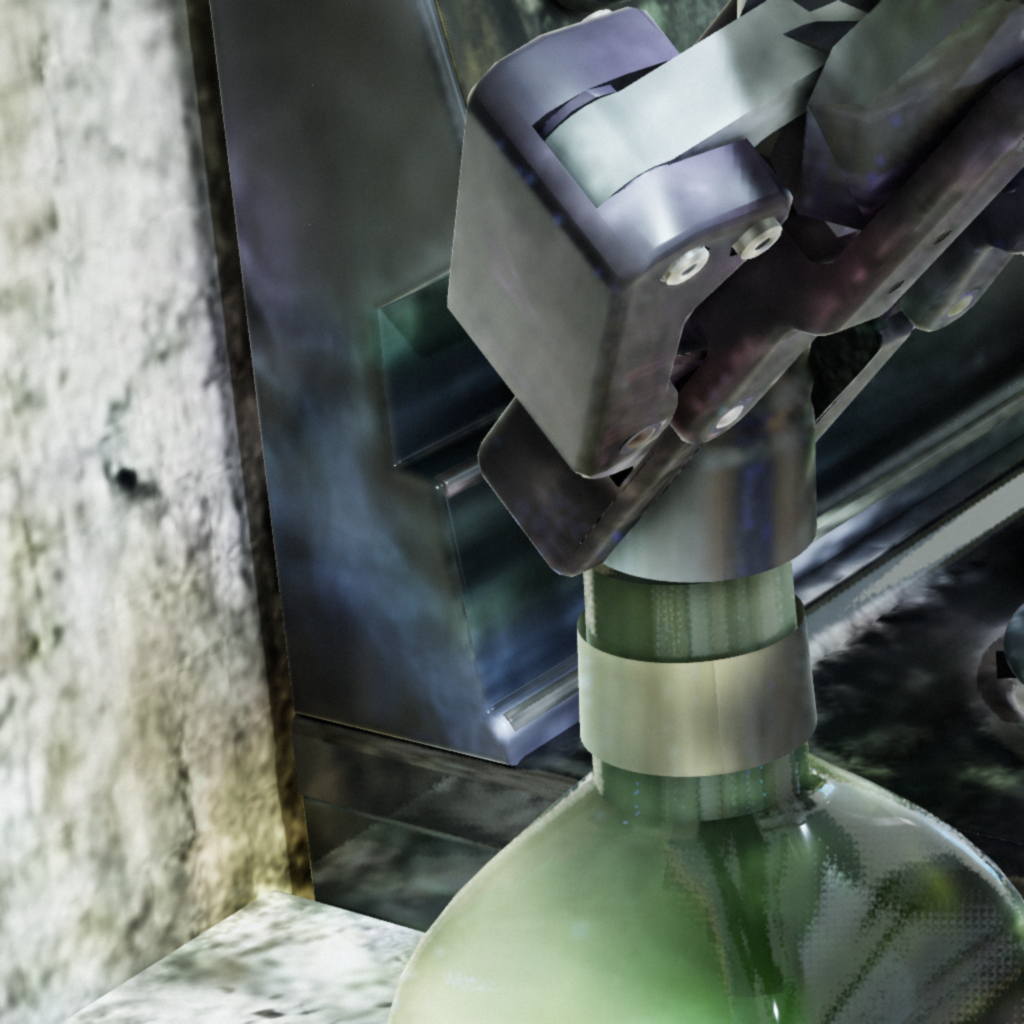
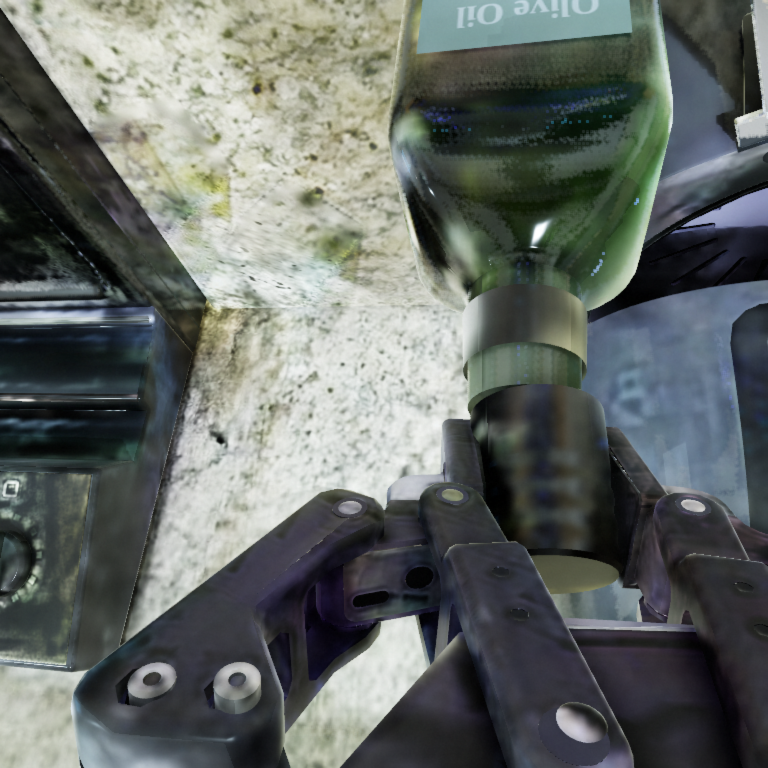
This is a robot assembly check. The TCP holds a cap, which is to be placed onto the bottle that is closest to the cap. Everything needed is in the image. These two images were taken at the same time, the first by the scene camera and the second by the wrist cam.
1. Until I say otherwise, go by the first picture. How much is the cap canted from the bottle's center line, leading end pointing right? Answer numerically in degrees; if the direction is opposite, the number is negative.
-2
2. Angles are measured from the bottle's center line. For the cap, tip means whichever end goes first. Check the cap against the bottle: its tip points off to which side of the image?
Left
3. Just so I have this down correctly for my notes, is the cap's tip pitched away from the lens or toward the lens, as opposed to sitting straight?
Away
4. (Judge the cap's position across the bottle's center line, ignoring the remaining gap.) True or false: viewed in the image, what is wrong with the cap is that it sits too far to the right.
True
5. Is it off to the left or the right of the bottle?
right
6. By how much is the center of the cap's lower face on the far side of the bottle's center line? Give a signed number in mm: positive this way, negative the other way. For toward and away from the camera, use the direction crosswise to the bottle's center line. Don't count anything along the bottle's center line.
-4.7
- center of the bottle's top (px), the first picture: (685, 545)
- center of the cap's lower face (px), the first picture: (698, 529)
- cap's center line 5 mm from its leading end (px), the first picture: (697, 494)
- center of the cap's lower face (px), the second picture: (535, 417)
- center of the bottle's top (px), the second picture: (523, 409)
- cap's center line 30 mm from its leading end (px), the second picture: (543, 541)
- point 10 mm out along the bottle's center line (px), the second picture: (523, 447)
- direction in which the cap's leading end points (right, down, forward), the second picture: [0.06, -0.85, 0.52]
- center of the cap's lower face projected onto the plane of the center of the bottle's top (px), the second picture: (535, 402)
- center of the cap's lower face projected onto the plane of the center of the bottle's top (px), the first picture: (700, 557)
